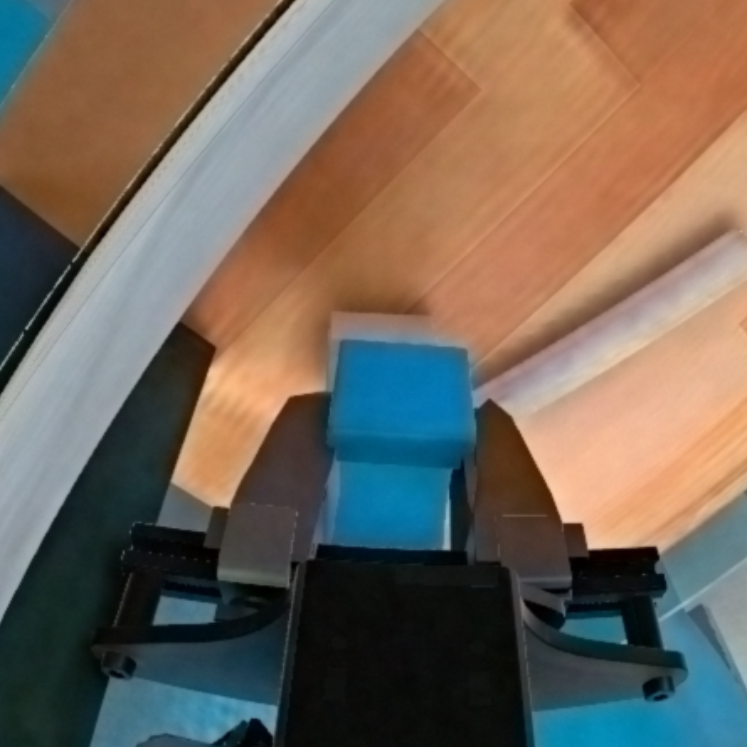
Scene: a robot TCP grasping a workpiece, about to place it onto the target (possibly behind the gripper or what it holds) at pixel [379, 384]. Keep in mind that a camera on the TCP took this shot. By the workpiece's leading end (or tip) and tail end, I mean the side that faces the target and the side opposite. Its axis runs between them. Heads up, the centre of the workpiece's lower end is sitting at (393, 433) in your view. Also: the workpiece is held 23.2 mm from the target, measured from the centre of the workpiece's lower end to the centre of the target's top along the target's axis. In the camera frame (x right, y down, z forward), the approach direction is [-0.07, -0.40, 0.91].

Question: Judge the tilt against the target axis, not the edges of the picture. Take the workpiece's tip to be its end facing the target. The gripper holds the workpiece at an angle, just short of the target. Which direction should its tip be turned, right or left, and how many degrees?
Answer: Left, 6 degrees
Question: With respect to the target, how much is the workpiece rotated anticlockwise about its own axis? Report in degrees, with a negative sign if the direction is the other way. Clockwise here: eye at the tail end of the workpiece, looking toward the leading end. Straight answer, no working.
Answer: 0
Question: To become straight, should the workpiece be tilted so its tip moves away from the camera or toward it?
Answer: It should be tilted so its tip moves away from the camera.
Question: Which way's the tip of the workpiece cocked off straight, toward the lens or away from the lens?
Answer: Toward
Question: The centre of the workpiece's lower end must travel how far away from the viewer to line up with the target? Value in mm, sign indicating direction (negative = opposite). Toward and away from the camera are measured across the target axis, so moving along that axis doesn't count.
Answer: 1.7
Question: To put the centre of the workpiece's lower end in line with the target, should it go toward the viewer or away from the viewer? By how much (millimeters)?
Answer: 1.7 mm away
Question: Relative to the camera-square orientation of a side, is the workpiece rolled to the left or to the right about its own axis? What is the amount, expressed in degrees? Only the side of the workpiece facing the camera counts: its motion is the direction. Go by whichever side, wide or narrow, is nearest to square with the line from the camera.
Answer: 4° right
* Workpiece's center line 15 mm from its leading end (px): (392, 478)
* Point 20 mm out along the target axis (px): (384, 431)
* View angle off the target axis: 37°
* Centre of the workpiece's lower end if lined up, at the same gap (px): (385, 439)
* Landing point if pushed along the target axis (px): (387, 379)
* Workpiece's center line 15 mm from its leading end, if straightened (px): (398, 474)
